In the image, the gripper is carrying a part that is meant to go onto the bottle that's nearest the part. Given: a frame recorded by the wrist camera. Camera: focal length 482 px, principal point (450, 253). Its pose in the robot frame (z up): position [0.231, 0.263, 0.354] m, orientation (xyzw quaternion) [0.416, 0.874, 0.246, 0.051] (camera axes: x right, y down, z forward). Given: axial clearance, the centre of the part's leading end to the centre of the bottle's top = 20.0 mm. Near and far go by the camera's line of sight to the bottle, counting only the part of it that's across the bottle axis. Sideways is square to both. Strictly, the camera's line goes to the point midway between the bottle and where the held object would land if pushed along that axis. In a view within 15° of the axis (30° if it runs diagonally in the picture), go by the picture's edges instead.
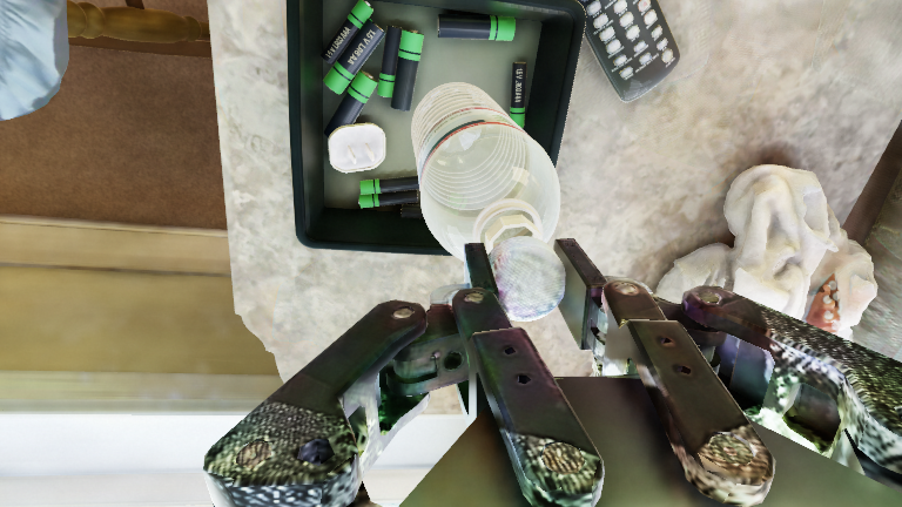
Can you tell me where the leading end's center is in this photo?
(520, 273)
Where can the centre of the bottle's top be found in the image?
(515, 248)
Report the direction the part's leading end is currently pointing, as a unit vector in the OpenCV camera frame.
[-0.06, -0.33, 0.94]
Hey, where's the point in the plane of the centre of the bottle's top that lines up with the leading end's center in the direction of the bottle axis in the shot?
(507, 246)
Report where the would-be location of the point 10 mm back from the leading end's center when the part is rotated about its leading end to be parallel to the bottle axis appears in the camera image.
(528, 289)
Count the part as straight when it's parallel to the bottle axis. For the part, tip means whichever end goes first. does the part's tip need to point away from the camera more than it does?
no
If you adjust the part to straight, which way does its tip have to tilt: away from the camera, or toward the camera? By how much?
Toward the camera, 9 degrees
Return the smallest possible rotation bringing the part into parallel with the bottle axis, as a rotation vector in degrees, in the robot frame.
[-8, 5, 0]
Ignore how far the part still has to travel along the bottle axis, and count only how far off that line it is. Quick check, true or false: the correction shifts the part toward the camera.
False
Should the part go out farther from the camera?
Yes
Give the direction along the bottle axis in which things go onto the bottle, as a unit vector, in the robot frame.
[0.00, 0.00, -1.00]
